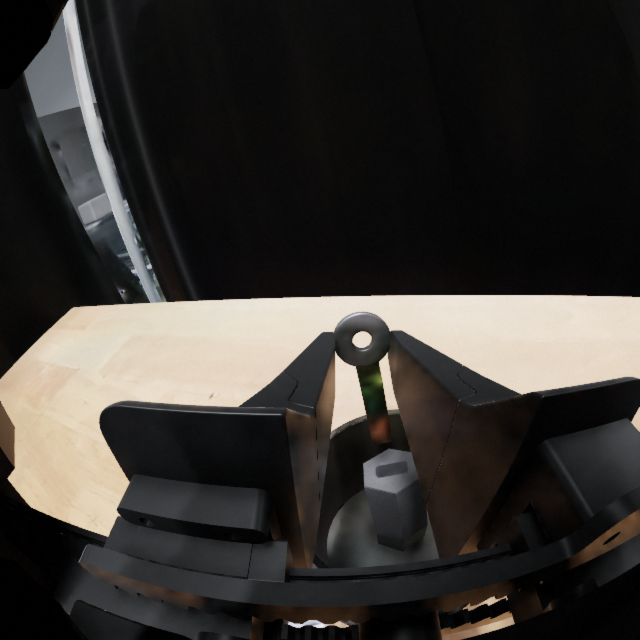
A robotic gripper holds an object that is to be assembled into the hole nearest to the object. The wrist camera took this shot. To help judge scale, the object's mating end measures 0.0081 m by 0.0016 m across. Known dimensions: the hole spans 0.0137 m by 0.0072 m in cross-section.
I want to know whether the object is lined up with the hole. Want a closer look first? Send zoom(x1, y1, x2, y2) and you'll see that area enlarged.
zoom(330, 370, 480, 520)
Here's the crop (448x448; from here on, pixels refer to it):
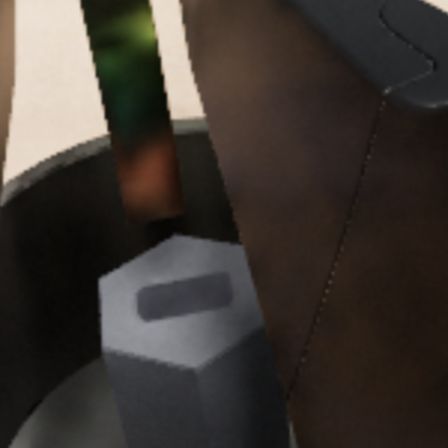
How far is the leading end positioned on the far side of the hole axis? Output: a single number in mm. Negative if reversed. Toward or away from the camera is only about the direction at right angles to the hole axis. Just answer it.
+2.6
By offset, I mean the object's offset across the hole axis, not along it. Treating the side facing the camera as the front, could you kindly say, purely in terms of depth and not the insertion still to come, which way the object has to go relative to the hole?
Toward the front
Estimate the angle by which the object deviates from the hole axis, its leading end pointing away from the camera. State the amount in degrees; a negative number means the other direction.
+1
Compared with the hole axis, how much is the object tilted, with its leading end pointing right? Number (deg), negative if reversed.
0
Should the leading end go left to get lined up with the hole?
no
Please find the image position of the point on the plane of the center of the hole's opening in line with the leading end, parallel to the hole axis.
[170, 287]
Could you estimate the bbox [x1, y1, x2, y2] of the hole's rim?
[136, 272, 233, 321]
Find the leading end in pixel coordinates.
[157, 218]
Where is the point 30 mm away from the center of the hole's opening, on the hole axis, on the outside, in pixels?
[153, 127]
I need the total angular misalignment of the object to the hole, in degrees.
1
